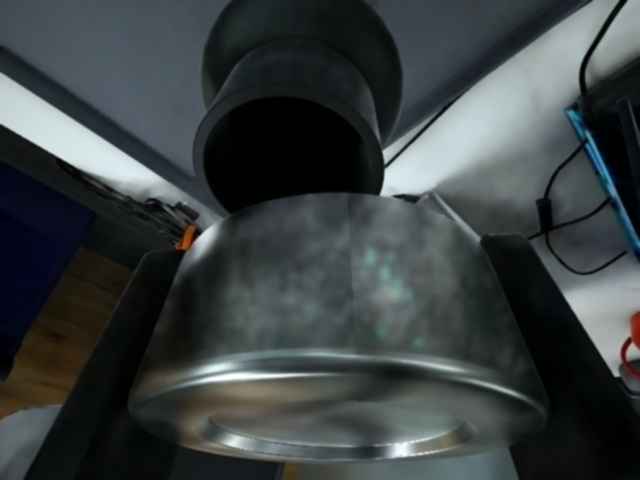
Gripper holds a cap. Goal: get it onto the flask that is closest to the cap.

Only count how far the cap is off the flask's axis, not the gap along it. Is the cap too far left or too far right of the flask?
right
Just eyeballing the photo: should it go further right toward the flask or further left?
It should go further left.
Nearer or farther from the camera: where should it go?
nearer
